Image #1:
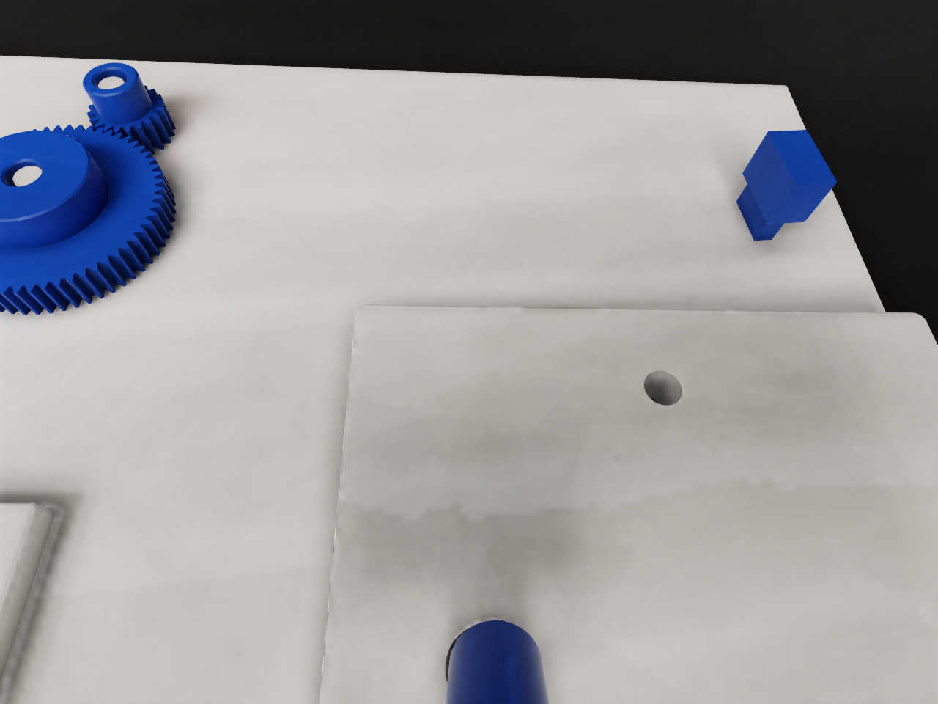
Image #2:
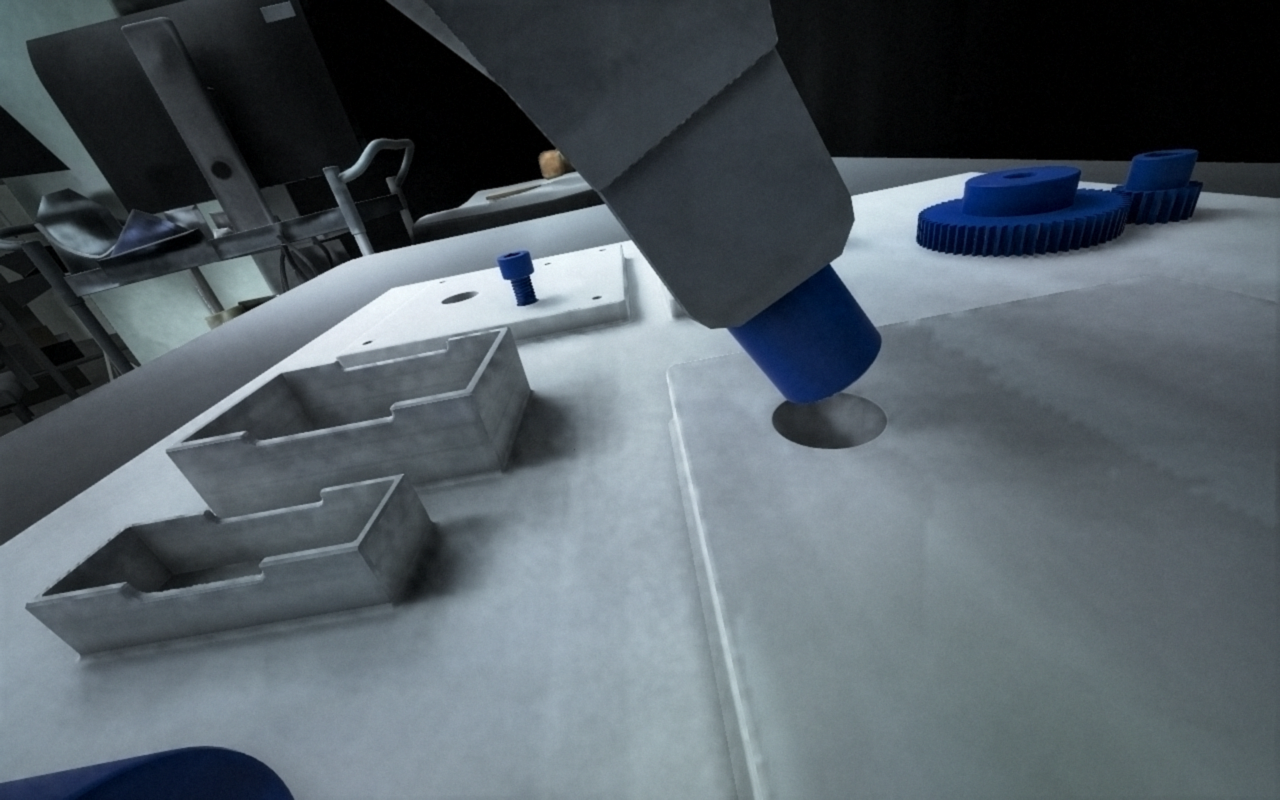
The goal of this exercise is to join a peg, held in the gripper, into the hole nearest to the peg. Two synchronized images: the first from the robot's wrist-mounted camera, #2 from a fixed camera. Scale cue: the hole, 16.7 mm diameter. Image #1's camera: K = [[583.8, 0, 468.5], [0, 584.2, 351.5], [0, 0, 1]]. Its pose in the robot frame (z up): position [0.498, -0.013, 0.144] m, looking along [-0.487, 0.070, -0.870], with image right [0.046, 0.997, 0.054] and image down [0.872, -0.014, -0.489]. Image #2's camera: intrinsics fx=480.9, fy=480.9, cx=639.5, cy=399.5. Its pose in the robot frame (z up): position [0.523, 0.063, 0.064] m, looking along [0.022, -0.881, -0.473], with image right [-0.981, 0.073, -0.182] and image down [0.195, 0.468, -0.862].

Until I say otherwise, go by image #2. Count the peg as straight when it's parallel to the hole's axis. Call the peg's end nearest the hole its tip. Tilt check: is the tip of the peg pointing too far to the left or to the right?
right
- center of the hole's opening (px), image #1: (490, 668)
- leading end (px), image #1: (495, 664)
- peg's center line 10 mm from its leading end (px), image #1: (496, 700)
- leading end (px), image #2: (830, 366)
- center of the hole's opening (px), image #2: (827, 417)
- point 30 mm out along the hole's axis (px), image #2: (827, 222)
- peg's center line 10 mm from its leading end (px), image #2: (792, 318)
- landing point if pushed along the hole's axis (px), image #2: (830, 416)
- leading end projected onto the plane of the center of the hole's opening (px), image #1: (491, 665)
